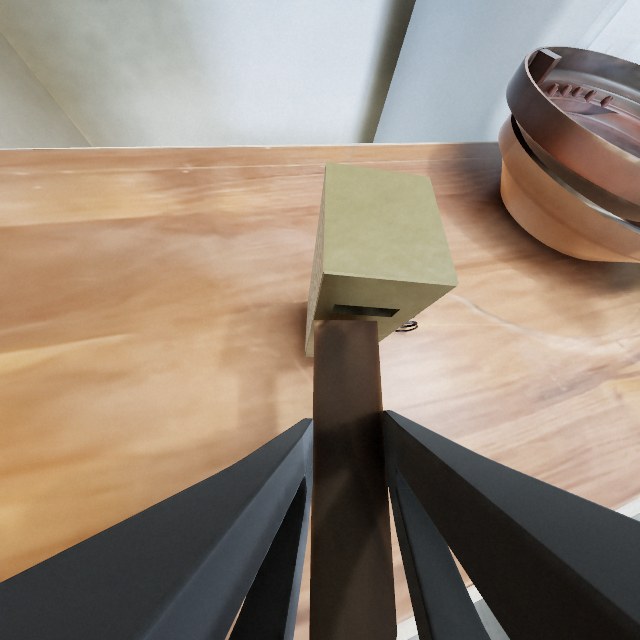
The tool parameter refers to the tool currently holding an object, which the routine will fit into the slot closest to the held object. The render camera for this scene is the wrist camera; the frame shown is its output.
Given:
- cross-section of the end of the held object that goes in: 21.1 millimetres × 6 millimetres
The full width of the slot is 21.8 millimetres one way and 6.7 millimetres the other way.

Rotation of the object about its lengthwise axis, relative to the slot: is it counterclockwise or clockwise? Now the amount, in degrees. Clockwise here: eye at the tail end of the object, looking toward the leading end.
12° counterclockwise

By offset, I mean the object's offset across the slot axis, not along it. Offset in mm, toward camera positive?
-1.8 mm

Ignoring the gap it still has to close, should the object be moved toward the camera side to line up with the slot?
Yes

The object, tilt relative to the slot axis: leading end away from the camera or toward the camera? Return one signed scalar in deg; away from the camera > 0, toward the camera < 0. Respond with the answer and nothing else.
-11

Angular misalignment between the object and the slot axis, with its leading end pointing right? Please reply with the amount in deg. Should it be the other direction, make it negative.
1

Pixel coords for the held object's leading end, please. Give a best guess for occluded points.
[345, 321]

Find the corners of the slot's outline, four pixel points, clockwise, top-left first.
[334, 304], [400, 309], [391, 317], [331, 312]

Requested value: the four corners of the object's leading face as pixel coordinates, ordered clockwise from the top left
[314, 319], [377, 319], [374, 322], [316, 323]

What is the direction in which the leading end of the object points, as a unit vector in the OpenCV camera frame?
[0.01, -0.98, 0.20]

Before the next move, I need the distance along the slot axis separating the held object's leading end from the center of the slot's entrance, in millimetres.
2.7

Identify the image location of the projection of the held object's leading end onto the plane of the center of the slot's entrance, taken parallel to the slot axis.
[344, 314]

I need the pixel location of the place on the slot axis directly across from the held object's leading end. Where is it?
[365, 318]
